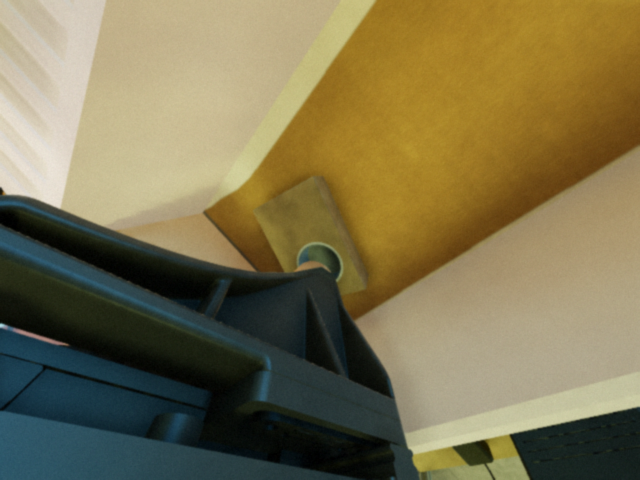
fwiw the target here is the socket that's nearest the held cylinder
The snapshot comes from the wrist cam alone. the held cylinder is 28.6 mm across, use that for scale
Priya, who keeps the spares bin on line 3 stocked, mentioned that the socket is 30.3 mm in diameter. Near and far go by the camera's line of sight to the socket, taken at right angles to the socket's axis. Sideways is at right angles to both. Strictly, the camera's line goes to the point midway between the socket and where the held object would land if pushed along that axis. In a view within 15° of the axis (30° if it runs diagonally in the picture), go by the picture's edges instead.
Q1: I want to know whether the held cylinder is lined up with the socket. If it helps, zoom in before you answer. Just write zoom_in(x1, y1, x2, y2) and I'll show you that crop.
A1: zoom_in(290, 220, 400, 330)
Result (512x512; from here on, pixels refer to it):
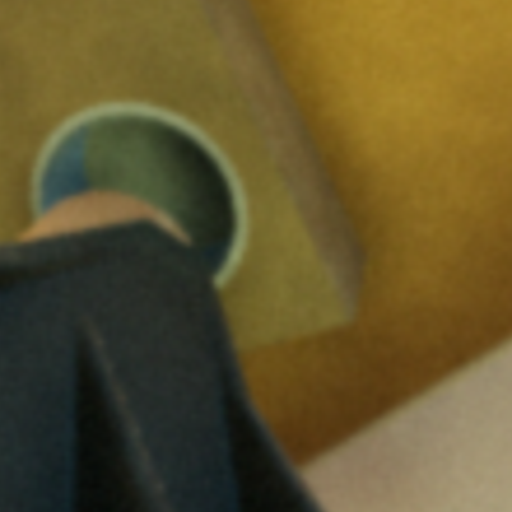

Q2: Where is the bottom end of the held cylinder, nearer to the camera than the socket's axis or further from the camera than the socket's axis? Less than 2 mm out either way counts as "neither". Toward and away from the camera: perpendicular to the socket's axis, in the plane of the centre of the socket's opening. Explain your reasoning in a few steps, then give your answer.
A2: Leading end at (113, 280), socket at (135, 211)
Gap along the axis ≈ 1.4 mm
Pushed straight in, it lands at (116, 275)
Its miss has a component of 62.7 px further from the camera
Scale that way ≈ 5.72 px/mm
Offset = 62.7 / 5.72 = 11.0 mm
Answer: Further

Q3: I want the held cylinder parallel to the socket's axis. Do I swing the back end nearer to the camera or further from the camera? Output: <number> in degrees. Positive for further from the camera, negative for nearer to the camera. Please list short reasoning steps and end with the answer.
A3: If it were straight, the held cylinder would be seen about 34° from end-on
It's seen about 33° from end-on
Its back end leans 34 - 33 = 1° nearer to the camera, so its leading end points further from the camera
Answer: 1
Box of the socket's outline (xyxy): [40, 114, 235, 303]
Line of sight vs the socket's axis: 30 deg
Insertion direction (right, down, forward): [0.31, -0.28, 0.91]
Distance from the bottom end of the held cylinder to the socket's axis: 11.5 mm
